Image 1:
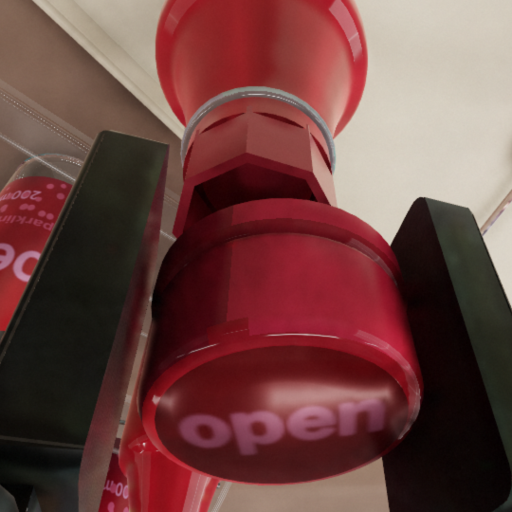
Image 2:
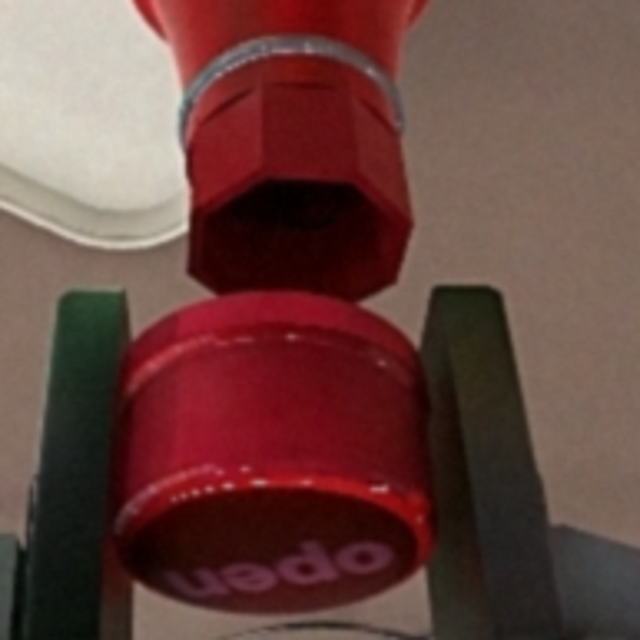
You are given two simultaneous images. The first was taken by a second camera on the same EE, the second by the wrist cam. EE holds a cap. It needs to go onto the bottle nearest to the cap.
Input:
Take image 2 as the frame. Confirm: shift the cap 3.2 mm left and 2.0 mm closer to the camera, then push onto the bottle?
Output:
No. That move goes the wrong way. Shift the cap 3.2 mm right and 2.0 mm closer to the camera. Then guide it straight on.
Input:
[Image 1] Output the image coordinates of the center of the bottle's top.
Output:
(256, 227)
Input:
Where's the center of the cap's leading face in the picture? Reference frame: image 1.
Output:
(282, 298)
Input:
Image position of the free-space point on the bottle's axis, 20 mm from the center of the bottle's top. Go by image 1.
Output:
(252, 329)
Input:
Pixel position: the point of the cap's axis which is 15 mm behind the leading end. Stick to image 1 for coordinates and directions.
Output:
(284, 404)
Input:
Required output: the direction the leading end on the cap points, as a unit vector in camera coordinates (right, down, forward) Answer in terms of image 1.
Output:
[-0.09, -0.68, 0.73]
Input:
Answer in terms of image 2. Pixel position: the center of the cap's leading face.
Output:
(270, 393)
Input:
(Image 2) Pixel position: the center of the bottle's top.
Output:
(298, 249)
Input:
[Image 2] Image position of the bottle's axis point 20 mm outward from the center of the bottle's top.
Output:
(307, 413)
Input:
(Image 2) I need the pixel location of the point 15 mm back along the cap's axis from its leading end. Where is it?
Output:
(274, 536)
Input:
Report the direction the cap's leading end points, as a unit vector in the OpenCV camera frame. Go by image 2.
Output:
[-0.05, -0.77, 0.64]
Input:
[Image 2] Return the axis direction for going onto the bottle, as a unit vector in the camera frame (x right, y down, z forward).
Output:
[-0.06, -0.78, 0.62]
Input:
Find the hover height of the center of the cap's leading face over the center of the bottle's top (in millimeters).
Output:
16.3 mm
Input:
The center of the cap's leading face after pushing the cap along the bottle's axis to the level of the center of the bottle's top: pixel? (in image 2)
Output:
(267, 263)
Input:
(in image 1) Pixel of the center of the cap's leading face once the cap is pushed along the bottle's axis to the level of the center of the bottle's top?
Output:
(281, 219)
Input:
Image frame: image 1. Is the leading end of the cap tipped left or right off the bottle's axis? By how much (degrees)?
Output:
0°
